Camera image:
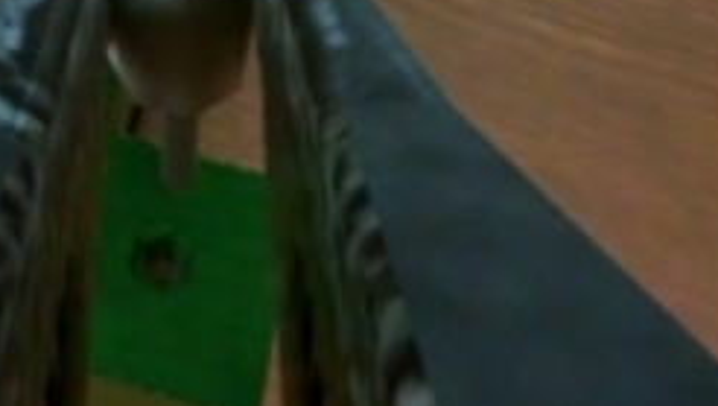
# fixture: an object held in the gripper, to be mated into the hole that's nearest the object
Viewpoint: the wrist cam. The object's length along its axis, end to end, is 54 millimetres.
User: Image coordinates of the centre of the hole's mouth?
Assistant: [160, 258]
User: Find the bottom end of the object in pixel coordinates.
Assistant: [179, 188]
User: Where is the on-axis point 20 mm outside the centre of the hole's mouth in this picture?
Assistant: [161, 199]
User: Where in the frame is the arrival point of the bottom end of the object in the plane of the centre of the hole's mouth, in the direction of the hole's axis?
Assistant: [177, 227]
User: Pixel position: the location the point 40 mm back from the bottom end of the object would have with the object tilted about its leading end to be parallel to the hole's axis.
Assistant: [184, 28]
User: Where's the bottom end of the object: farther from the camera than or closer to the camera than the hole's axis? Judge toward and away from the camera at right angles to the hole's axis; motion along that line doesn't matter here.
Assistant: Farther
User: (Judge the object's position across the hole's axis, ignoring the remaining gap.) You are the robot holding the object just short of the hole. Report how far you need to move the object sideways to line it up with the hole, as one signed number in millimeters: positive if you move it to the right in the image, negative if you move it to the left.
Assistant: -2 mm
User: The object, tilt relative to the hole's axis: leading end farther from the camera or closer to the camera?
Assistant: Closer
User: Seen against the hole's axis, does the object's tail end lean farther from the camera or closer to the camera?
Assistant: Farther
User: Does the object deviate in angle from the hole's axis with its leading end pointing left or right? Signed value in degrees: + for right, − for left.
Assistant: 0
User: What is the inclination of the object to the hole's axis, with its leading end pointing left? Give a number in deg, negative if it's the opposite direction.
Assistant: 0
